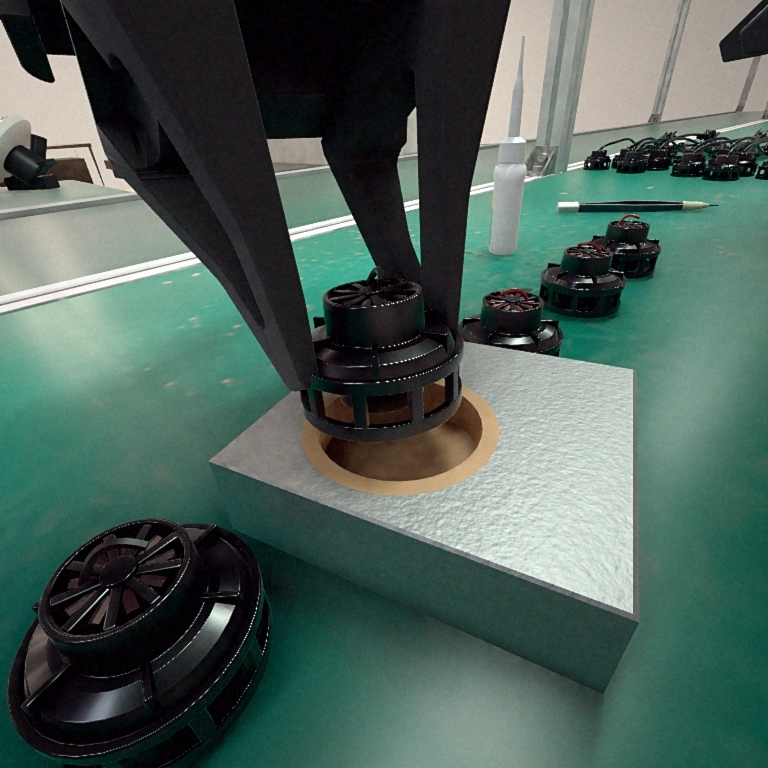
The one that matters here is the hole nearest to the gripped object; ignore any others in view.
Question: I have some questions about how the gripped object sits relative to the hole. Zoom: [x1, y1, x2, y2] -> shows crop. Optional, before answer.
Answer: [210, 170, 580, 540]
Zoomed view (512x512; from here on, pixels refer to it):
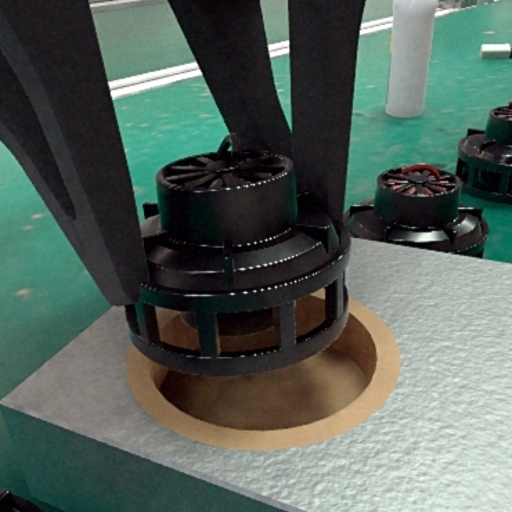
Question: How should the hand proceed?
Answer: Swing the gripped object's upper end 4° closer to the camera, pivoting on its lower end. Shift the gripped object 3.9 mm right and 4.8 mm closer to the camera. Then push it straight in.
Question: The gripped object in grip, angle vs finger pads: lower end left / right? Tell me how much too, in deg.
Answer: 1° right
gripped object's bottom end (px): (237, 312)
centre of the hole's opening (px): (261, 348)
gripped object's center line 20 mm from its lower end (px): (227, 204)
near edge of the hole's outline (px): (267, 430)
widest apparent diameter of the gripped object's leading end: 220 px
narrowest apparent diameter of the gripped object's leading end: 111 px
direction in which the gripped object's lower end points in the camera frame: [0.08, 0.88, 0.47]
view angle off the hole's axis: 53°
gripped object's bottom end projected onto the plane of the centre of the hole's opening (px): (238, 333)
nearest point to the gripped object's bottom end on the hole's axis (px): (260, 326)
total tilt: 4°
